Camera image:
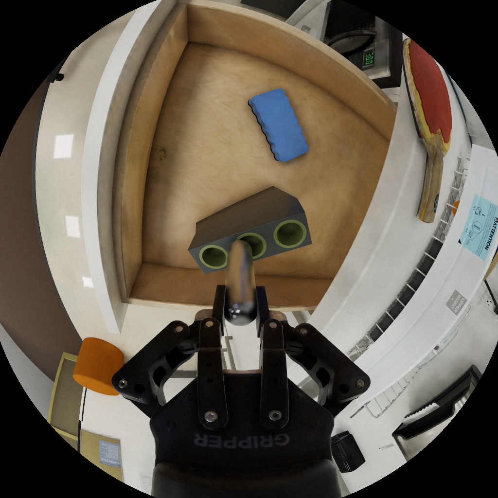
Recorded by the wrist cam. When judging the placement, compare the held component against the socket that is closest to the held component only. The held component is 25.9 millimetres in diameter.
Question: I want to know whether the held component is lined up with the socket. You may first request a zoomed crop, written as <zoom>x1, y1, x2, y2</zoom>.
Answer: <zoom>200, 190, 320, 310</zoom>
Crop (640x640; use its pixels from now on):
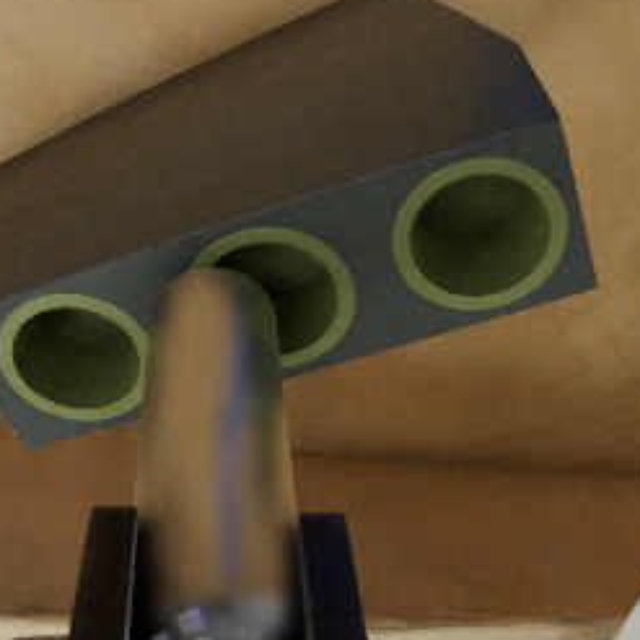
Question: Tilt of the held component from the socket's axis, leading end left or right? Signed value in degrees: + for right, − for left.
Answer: -4
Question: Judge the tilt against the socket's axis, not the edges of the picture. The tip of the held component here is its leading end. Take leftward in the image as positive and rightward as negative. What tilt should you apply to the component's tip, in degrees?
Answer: -4°
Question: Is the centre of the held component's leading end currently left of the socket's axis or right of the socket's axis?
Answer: Left
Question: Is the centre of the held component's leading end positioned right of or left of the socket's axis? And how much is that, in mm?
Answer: 11.4 mm left
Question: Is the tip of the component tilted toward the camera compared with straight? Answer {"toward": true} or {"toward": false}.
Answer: {"toward": false}
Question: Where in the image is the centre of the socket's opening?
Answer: [268, 301]
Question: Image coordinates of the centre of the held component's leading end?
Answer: [213, 318]
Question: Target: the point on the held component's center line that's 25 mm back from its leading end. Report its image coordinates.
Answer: [213, 392]
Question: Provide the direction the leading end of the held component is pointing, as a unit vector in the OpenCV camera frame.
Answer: [-0.05, -0.54, 0.84]
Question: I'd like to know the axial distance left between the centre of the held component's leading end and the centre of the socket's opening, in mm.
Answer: 6.1
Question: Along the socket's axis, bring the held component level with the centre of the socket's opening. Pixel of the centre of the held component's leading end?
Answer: [214, 301]
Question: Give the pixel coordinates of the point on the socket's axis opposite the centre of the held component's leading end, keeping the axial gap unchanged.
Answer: [268, 319]
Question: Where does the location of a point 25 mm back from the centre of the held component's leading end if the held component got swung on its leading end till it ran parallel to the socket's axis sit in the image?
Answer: [205, 399]
